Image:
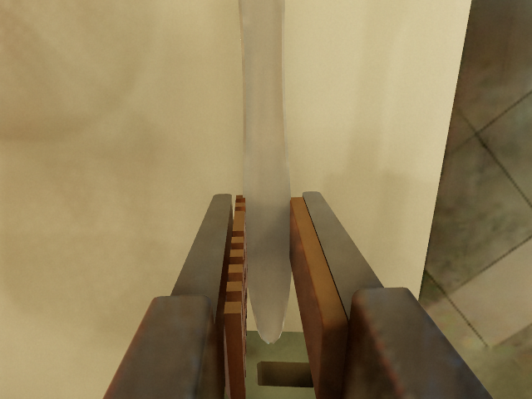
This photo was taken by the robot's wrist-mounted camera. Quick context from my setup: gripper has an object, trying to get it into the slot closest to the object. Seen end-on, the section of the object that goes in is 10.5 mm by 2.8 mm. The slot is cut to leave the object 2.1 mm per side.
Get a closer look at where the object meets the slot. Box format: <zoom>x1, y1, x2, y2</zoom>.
<zoom>110, 139, 370, 399</zoom>
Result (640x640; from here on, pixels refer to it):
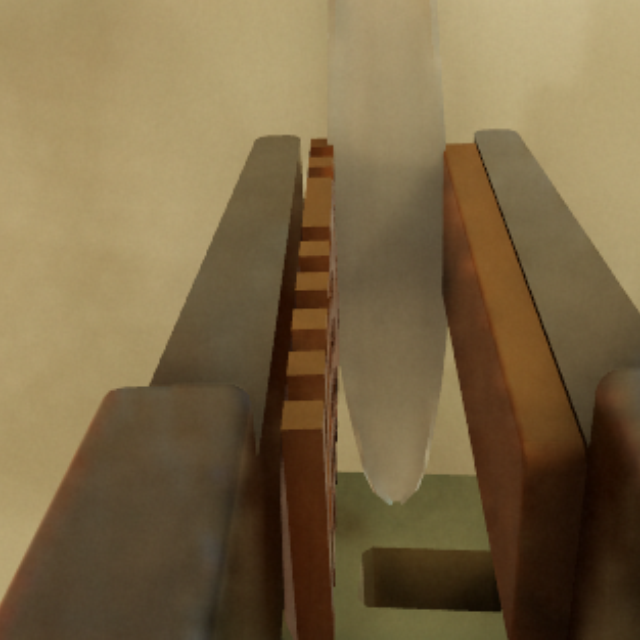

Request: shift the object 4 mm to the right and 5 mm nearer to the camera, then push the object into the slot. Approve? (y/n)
No. Swing the object's tail end 5 degrees nearer to the camera, pivoting on its leading end. Roll it 8 degrees clockwise, as seen from its tail end. Then make that move, and push it straight in.

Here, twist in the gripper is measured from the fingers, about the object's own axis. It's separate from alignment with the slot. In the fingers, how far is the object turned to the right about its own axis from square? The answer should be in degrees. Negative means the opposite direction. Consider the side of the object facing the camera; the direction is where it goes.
2
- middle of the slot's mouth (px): [433, 578]
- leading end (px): [395, 495]
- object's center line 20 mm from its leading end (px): [390, 322]
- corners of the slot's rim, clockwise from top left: [362, 546], [504, 551], [510, 612], [356, 606]
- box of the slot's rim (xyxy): [356, 546, 510, 612]
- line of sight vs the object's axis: 49 degrees
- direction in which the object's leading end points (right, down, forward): [0.03, 0.95, 0.30]
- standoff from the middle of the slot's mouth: 6 mm
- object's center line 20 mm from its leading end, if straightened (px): [390, 332]
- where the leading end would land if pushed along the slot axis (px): [396, 537]
